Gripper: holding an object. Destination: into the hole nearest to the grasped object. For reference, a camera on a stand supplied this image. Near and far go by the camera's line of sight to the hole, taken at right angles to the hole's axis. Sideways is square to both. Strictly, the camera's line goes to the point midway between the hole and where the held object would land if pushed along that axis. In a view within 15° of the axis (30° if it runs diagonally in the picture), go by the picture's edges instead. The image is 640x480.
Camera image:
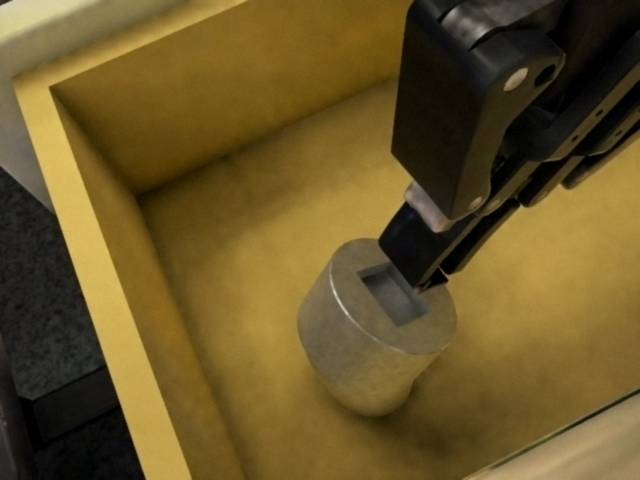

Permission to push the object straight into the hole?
Yes. It's lined up and straight, so push it straight in.
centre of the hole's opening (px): (395, 291)
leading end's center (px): (415, 267)
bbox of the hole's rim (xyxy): [355, 259, 435, 327]
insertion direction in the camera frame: [-0.41, 0.65, 0.64]
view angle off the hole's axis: 51°
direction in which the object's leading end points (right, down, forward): [-0.39, 0.66, 0.64]
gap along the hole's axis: 14 mm
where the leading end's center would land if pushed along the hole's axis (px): (396, 291)
